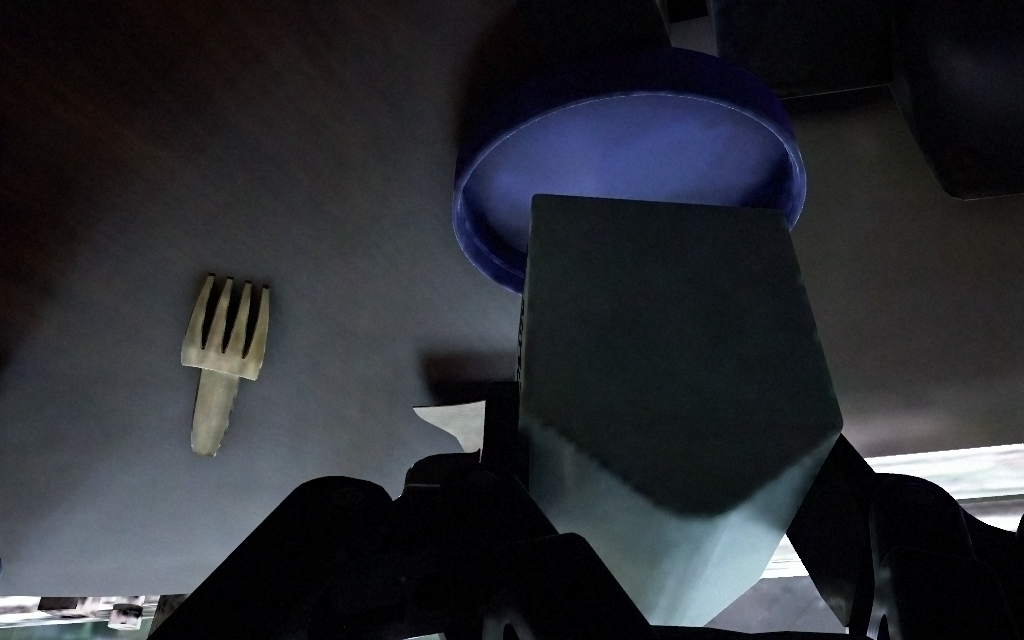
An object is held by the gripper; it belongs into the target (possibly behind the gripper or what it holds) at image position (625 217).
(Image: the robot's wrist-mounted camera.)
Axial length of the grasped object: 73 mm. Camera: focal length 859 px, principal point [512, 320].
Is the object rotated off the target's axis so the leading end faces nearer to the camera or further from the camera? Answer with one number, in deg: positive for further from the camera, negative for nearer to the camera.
13
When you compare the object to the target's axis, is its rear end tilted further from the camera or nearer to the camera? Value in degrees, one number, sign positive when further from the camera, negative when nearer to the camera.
-13
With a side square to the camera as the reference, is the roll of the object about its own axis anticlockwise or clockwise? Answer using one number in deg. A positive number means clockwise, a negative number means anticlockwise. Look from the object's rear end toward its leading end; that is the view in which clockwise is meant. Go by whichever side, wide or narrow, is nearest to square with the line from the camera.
13
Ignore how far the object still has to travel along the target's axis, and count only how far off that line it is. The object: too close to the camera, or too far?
Too close
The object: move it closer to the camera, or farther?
Farther
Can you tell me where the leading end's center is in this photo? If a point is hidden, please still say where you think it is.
[637, 290]
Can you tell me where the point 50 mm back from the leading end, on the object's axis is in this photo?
[656, 481]
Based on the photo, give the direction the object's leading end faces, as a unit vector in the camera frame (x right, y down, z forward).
[0.03, -0.72, 0.70]
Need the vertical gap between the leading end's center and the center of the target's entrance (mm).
39.0 mm
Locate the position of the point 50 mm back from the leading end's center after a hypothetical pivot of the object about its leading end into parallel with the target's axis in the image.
[657, 508]
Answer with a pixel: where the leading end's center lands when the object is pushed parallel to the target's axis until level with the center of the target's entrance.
[625, 157]
